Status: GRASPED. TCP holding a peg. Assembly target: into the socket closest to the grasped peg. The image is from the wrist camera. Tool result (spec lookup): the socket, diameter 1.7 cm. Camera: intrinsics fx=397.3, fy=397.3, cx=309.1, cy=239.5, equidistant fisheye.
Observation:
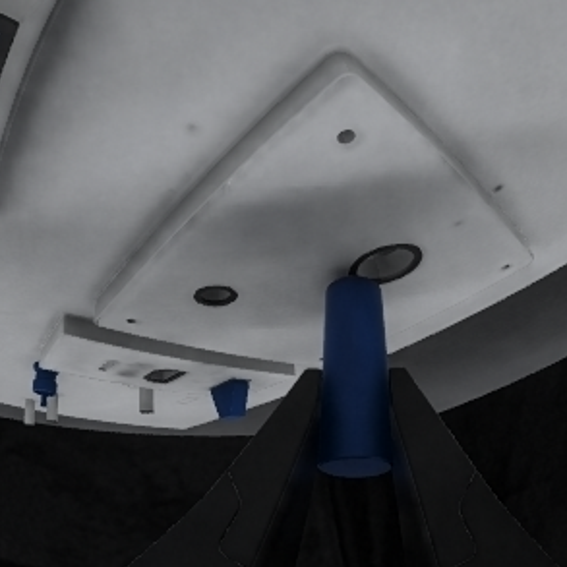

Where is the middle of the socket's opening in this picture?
(386, 265)
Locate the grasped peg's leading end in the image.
(353, 293)
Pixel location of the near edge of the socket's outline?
(383, 250)
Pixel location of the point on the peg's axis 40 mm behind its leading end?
(355, 427)
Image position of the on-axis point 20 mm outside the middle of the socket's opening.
(404, 330)
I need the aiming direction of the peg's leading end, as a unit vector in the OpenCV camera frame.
[0.06, -0.66, 0.75]
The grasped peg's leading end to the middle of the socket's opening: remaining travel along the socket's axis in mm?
5.1 mm
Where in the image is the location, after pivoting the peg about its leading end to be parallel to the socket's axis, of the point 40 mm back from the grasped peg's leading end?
(385, 433)
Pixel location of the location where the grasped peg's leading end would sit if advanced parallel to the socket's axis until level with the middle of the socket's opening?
(349, 278)
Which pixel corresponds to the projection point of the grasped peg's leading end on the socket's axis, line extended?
(390, 281)
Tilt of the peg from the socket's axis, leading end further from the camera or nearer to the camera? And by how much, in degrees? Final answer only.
further, 17 degrees
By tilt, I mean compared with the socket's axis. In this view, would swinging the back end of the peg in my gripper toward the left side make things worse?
Yes
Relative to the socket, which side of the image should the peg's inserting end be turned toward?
Left
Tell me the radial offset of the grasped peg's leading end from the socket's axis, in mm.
11.1 mm
